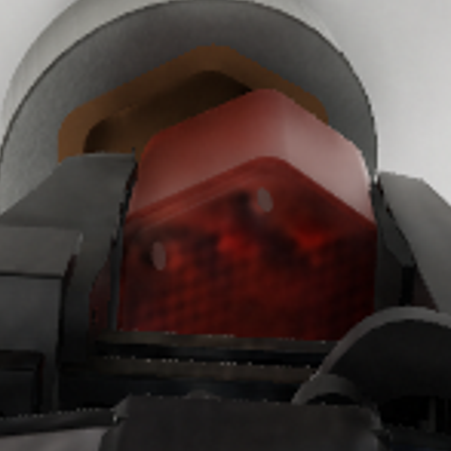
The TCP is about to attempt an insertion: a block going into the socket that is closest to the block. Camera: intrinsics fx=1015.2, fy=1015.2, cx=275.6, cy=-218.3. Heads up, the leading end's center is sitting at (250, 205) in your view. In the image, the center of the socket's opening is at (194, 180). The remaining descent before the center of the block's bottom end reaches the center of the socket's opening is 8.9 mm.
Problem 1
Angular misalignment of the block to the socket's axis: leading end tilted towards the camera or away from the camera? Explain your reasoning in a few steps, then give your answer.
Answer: If it were straight, the block would be seen about 35° from end-on
It's seen about 20° from end-on
Its back end leans 35 - 20 = 15° towards the camera, so its leading end points away from the camera
So: Away
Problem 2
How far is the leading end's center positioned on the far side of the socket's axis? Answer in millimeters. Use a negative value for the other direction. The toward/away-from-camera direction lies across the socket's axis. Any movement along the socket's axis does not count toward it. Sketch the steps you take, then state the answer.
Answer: Leading end at (250, 205), socket at (194, 180)
Gap along the axis ≈ 8.9 mm
Pushed straight in, it lands at (241, 177)
Its miss has a component of 12.9 px away from the camera
Scale that way ≈ 4.69 px/mm
Offset = 12.9 / 4.69 = 2.8 mm
So: +2.8
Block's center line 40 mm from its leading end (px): (249, 311)
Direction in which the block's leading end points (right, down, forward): [-0.02, 0.04, 1.00]
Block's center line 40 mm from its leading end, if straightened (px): (305, 369)
